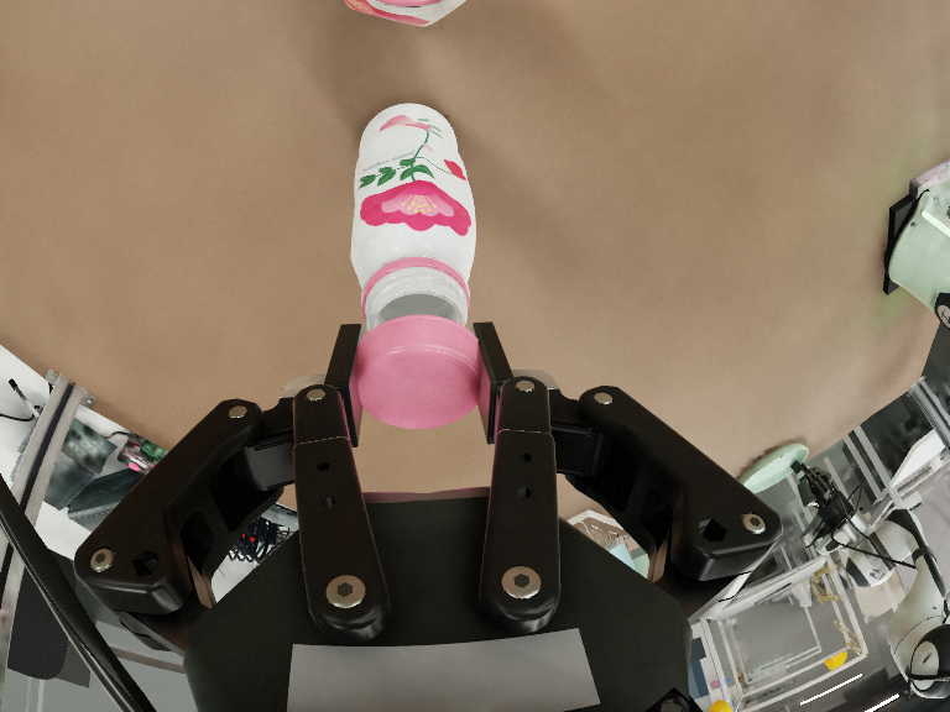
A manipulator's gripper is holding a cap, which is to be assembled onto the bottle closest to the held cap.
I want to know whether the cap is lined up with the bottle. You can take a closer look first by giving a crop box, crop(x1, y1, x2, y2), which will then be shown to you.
crop(310, 220, 520, 430)
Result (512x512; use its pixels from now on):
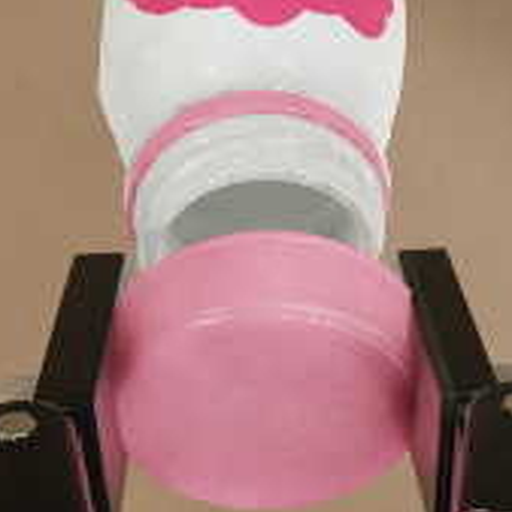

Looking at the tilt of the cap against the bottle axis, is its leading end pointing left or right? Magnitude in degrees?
Right, 1.2 degrees

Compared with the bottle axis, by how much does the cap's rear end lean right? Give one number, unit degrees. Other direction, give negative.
-1.2

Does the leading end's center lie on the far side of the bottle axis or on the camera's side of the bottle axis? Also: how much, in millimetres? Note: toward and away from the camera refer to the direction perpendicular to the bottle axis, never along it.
Camera's side, 5.0 mm

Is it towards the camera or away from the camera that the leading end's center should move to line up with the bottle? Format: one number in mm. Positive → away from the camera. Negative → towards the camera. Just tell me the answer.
5.0
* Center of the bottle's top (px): (262, 263)
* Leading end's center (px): (266, 351)
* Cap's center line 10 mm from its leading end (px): (268, 410)
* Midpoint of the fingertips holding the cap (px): (264, 308)
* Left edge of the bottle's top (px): (143, 271)
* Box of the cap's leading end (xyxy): [106, 229, 424, 449]
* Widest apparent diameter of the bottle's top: 236 px
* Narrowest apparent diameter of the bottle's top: 176 px
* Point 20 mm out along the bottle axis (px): (269, 363)
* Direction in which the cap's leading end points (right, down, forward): [-0.12, -0.71, 0.69]
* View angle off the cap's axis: 46.6 degrees
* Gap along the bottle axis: 22.4 mm
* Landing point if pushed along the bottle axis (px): (258, 237)
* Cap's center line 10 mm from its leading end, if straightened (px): (270, 409)
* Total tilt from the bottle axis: 1.2 degrees
